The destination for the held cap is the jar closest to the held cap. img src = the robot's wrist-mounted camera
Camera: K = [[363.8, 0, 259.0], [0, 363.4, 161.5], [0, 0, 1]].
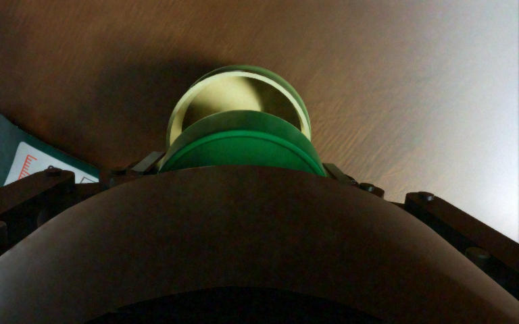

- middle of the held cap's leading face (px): (242, 189)
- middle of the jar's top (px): (238, 146)
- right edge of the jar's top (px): (311, 146)
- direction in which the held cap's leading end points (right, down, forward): [-0.03, -0.39, 0.92]
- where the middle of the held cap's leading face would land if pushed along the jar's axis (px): (243, 184)

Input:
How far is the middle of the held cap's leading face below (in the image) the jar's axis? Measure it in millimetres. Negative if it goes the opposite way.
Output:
+17.0

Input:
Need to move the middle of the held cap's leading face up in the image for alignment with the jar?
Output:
yes

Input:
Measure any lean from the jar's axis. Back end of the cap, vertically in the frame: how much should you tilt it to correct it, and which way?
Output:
9°, up

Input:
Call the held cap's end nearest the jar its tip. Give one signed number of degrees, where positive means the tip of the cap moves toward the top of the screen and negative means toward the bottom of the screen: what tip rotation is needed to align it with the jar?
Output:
-9
